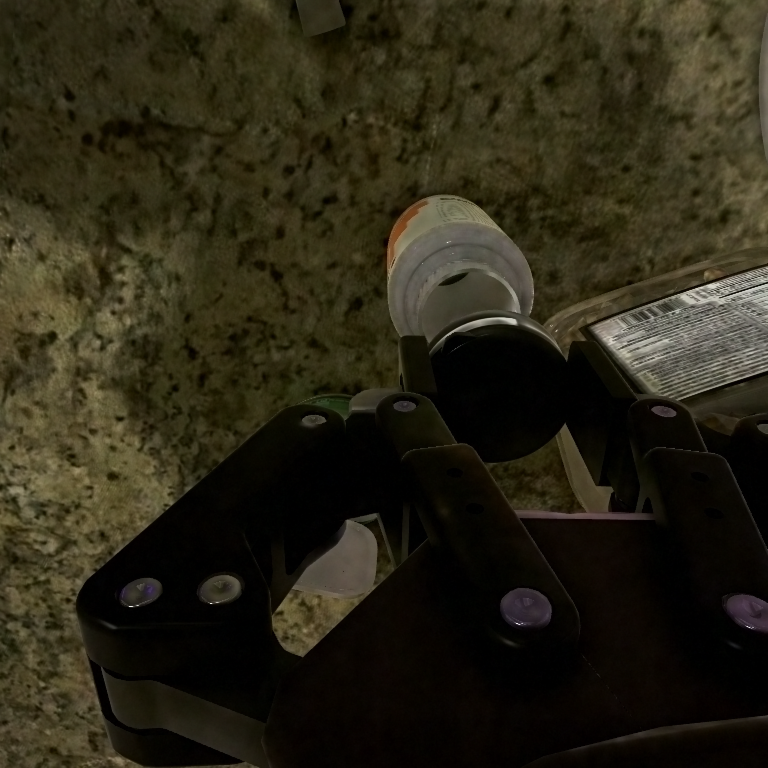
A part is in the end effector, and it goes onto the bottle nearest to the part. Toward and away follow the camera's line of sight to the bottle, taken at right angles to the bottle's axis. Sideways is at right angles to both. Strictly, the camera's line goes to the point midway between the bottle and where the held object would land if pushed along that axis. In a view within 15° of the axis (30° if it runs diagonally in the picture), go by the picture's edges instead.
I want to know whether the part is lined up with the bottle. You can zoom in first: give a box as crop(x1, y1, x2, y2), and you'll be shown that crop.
crop(300, 170, 630, 500)
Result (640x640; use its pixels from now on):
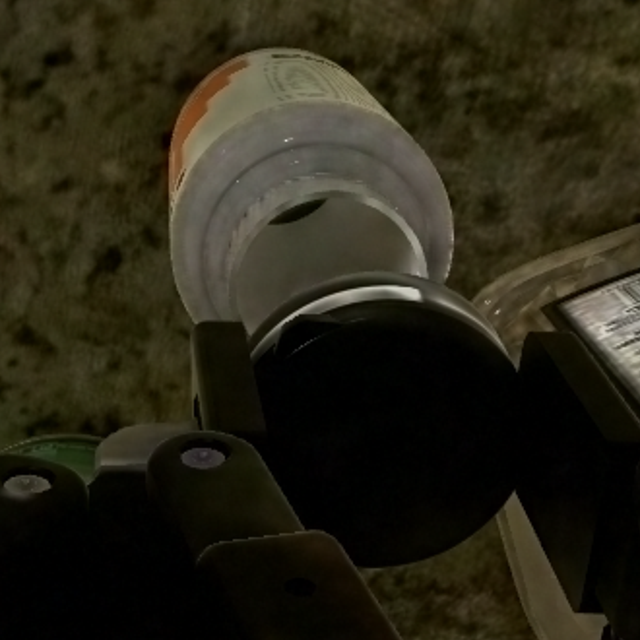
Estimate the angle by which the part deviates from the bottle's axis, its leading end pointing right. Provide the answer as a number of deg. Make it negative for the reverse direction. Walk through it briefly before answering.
Leading end at (368, 400)
10 mm back along its center line: (377, 434)
If it were straight, that would be at (379, 429)
The difference has a component of 3.6 px left
At about 7.47 px/mm, that's 3.6 / 7.47 = 0.5 mm
Its rear end leans asin(0.5 / 10) = 3° that way, so its leading end points right
Final answer: 3
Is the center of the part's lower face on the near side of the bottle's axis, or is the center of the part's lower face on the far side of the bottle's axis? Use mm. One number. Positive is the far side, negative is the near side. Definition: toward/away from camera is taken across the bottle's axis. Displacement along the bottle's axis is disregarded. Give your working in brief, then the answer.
Leading end at (368, 400), bottle at (327, 288)
Gap along the axis ≈ 25.1 mm
Pushed straight on, it lands at (344, 340)
Its miss has a component of 53.9 px to the far side
Scale that way ≈ 5.84 px/mm
Offset = 53.9 / 5.84 = 9.2 mm
Final answer: 9.2
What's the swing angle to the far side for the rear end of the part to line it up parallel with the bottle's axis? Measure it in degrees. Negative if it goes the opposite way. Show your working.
Leading end at (368, 400)
10 mm back along its center line: (377, 434)
If it were straight, that would be at (379, 429)
The difference has a component of 4.2 px to the far side
At about 6.63 px/mm, that's 4.2 / 6.63 = 0.6 mm
Its rear end leans asin(0.6 / 10) = 3° that way, so its leading end points to the near side
Final answer: -3
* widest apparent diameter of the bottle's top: 202 px
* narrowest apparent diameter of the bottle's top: 186 px
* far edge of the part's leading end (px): (411, 510)
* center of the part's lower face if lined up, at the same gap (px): (349, 343)
